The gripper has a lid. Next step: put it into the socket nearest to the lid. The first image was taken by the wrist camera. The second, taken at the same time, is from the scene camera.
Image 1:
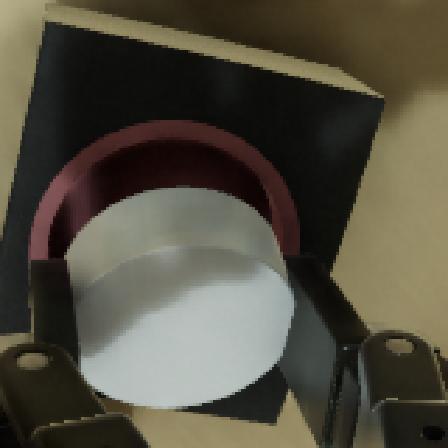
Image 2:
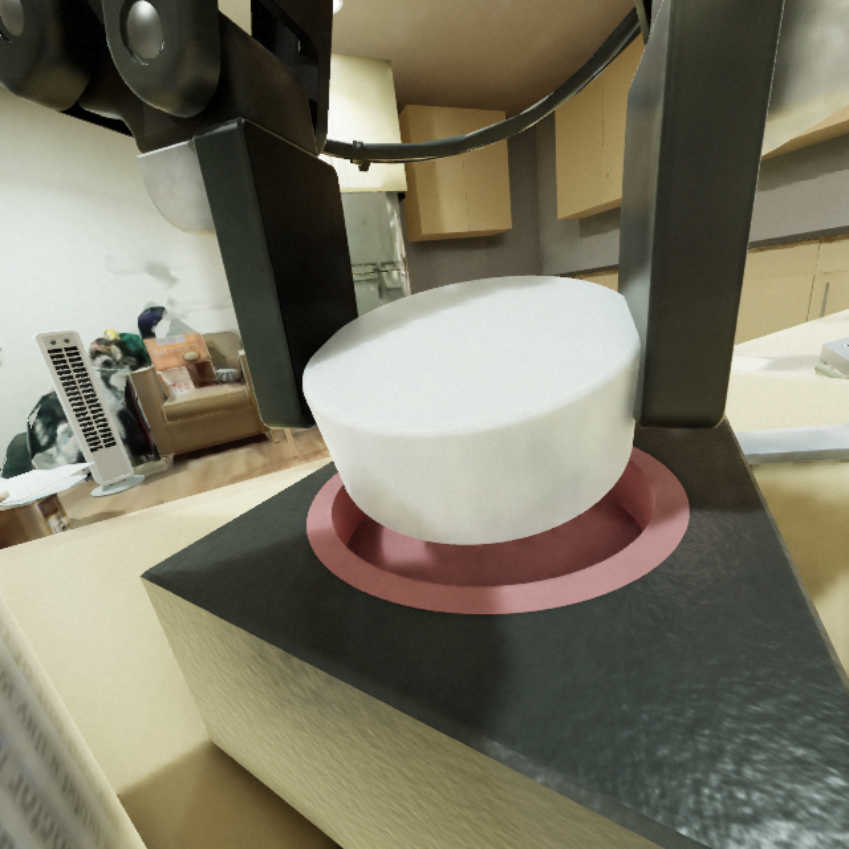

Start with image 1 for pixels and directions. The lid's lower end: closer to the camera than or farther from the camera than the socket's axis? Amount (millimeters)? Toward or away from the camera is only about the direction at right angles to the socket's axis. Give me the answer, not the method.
0.5 mm farther

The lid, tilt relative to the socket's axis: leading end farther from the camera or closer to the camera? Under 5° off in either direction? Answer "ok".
closer
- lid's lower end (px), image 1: (171,274)
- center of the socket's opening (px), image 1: (166,254)
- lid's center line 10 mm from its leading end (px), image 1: (177,309)
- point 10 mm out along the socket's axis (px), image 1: (172,273)
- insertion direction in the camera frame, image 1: [0.03, -0.33, 0.94]
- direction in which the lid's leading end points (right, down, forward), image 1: [0.01, -0.61, 0.80]
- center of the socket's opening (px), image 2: (481,479)
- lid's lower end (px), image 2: (475,428)
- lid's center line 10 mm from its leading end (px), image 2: (466,373)
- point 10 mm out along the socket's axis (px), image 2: (476,423)
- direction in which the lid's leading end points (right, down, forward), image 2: [0.21, 0.79, 0.57]
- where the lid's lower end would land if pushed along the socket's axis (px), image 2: (480,480)
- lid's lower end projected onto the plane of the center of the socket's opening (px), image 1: (166,256)

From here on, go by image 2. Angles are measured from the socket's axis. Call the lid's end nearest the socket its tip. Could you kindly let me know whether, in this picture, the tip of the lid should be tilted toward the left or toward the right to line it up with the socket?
The tip should be tilted toward the left.

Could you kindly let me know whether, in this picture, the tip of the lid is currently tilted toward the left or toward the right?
The tip is tilted toward the right.
